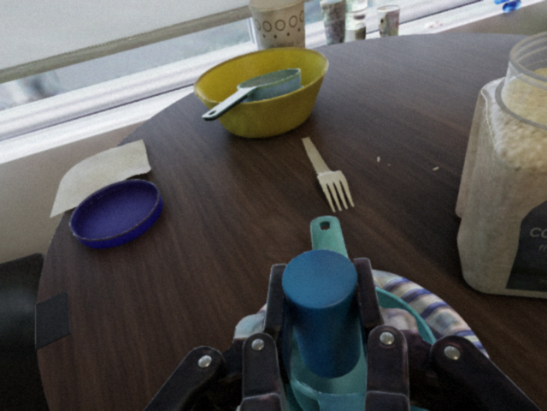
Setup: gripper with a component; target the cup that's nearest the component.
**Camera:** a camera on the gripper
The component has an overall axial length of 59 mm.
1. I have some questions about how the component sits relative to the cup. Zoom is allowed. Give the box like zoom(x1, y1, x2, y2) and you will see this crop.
zoom(170, 71, 510, 411)
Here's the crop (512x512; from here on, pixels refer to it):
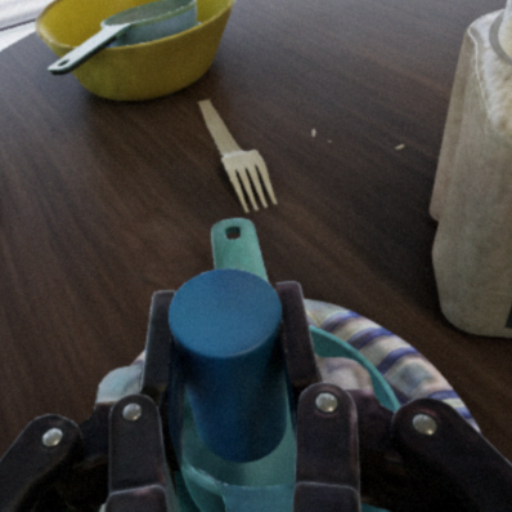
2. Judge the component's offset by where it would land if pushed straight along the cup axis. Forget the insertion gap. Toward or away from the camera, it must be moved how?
Away from the camera
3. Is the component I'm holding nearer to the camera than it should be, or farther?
It's nearer than it should be.
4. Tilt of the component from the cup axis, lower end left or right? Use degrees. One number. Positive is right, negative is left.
0
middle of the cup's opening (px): (269, 423)
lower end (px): (241, 418)
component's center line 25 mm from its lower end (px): (235, 378)
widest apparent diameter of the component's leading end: 91 px
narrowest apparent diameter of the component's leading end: 85 px
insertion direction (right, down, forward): [0.16, 0.75, 0.64]
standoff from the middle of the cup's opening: 7.3 mm
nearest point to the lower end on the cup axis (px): (268, 412)
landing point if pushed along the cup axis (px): (242, 429)
